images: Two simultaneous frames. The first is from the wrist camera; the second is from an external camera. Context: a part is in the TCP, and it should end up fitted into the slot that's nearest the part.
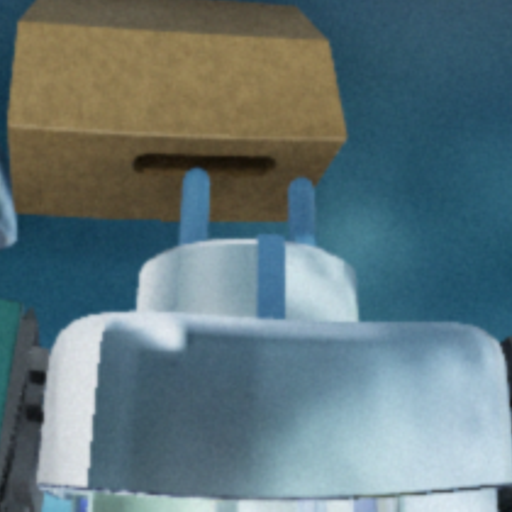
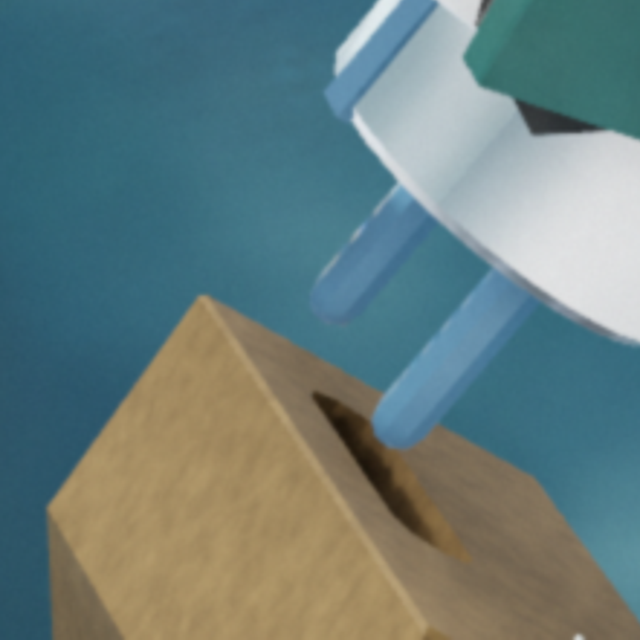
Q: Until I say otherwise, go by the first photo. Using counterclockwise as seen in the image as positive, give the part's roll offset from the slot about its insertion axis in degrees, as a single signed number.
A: 2
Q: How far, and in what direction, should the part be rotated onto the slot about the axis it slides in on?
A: 2 degrees clockwise
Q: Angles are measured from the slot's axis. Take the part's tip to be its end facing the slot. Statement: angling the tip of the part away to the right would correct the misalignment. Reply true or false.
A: false
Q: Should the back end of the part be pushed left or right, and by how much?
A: Right, 6°
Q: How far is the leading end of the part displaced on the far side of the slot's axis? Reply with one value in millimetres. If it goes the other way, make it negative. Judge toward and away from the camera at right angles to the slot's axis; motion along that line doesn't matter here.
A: -2.4
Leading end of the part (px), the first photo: (249, 175)
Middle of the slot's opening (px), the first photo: (205, 166)
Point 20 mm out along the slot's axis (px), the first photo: (212, 266)
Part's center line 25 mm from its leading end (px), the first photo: (247, 307)
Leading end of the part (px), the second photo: (352, 377)
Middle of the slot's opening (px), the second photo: (390, 475)
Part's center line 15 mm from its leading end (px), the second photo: (468, 241)
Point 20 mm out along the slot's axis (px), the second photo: (533, 278)
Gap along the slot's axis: 3.9 mm
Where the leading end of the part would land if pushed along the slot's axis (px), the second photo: (324, 415)
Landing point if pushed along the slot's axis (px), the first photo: (247, 156)
